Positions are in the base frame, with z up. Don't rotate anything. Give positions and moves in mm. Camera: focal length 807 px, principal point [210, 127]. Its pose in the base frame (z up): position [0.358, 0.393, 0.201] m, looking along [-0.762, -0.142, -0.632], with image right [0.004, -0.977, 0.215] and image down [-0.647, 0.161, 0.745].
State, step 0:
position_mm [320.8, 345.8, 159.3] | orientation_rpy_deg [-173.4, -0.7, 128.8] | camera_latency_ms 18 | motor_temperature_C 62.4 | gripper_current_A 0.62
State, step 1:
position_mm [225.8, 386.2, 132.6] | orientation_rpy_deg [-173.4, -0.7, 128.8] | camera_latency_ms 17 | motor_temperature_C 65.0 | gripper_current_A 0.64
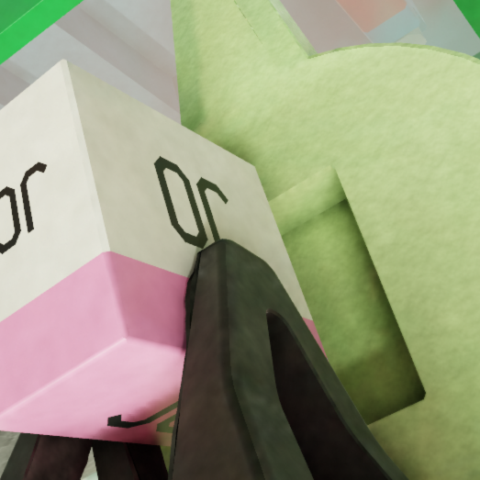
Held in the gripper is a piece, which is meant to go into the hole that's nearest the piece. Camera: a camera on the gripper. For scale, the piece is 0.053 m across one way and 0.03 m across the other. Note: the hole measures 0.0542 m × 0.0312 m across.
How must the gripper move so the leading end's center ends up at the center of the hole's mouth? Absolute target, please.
[230.5, 372.4, 138.7]
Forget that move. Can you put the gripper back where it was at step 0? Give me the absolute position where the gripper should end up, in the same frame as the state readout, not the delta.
[320.8, 345.8, 159.3]
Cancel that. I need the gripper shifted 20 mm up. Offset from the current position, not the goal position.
[0.0, 0.0, 20.0]
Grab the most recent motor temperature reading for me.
65.0 C
